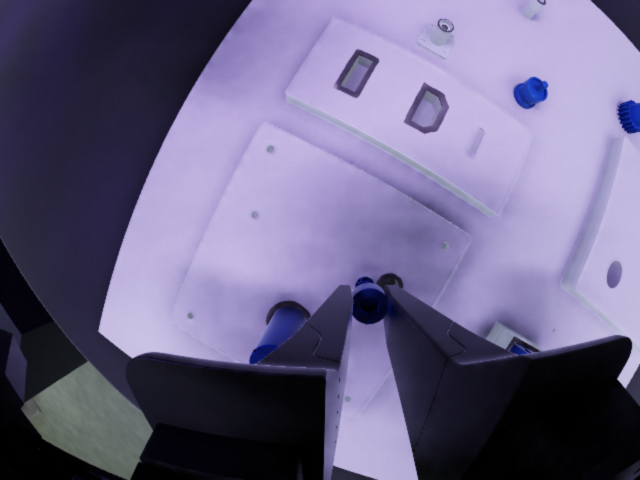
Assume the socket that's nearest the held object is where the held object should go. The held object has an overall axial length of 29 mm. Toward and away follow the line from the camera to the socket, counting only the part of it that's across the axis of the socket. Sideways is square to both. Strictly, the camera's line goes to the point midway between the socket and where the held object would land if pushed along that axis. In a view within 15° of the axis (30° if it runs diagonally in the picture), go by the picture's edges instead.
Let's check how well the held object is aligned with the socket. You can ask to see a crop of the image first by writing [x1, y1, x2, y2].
[310, 240, 420, 350]
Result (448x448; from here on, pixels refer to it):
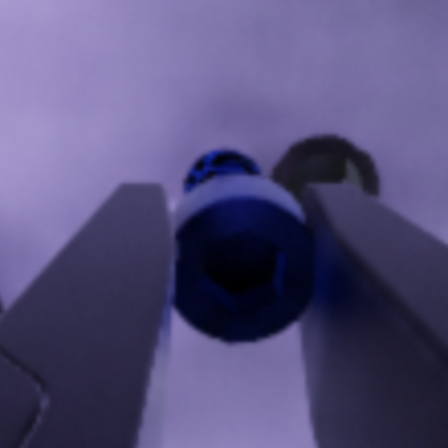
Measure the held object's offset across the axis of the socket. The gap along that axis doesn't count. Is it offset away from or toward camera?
Toward
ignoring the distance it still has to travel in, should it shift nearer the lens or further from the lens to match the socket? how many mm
further from the lens, 8.4 mm
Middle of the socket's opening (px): (324, 192)
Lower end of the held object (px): (224, 186)
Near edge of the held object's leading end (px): (205, 151)
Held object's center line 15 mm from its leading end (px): (230, 226)
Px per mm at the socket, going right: 9.0
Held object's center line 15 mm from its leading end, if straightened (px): (239, 226)
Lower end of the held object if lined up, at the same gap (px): (337, 211)
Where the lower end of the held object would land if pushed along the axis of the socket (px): (217, 168)
